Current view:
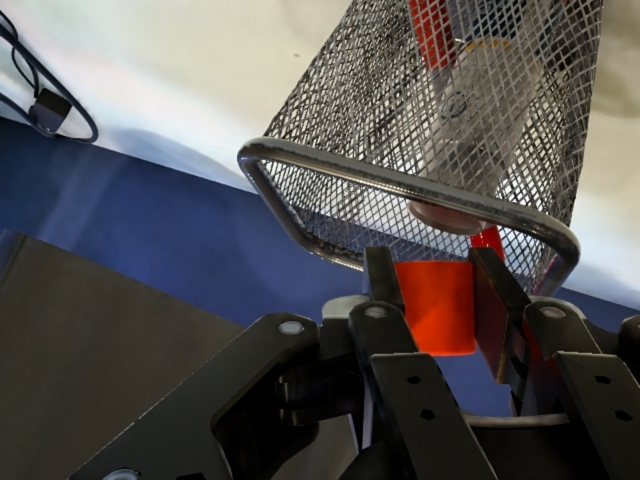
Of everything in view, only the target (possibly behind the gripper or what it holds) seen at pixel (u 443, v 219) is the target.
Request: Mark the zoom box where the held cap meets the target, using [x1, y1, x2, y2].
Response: [320, 120, 560, 360]
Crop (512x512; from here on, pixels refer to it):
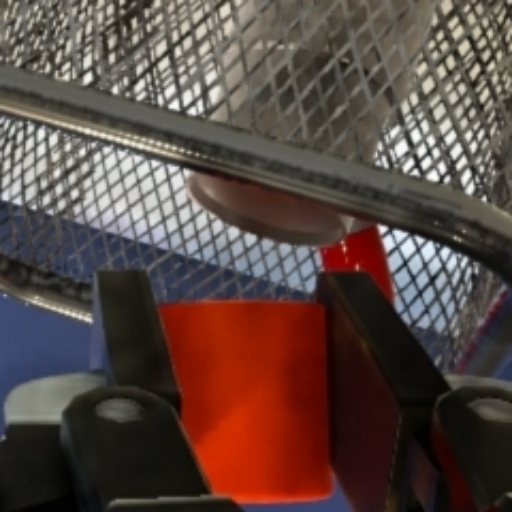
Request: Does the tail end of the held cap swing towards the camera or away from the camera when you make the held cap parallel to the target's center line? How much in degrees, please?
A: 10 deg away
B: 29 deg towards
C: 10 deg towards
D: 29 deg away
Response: C
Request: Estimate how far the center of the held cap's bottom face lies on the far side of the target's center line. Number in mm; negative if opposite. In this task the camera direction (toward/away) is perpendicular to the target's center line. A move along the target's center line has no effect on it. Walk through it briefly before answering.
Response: Leading end at (227, 309), target at (264, 211)
Gap along the axis ≈ 15.2 mm
Pushed straight on, it lands at (262, 210)
Its miss has a component of 0.7 px towards the camera
Scale that way ≈ 2.41 px/mm
Offset = 0.7 / 2.41 = 0.3 mm
Final answer: -0.3
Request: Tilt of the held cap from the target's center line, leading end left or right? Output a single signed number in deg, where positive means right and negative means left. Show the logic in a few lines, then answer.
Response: Leading end at (227, 309)
20 mm back along its center line: (231, 456)
If it were straight, that would be at (178, 445)
The difference has a component of 54.2 px right
At about 7.61 px/mm, that's 54.2 / 7.61 = 7.1 mm
Its tail end leans asin(7.1 / 20) = 21° that way, so its leading end points left
Final answer: -21
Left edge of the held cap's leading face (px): (127, 310)
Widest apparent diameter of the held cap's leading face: 201 px
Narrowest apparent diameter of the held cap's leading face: 16 px
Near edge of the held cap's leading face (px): (236, 300)
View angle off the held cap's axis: 85 deg
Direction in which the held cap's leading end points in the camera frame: [0.00, -0.99, 0.13]
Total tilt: 23 deg
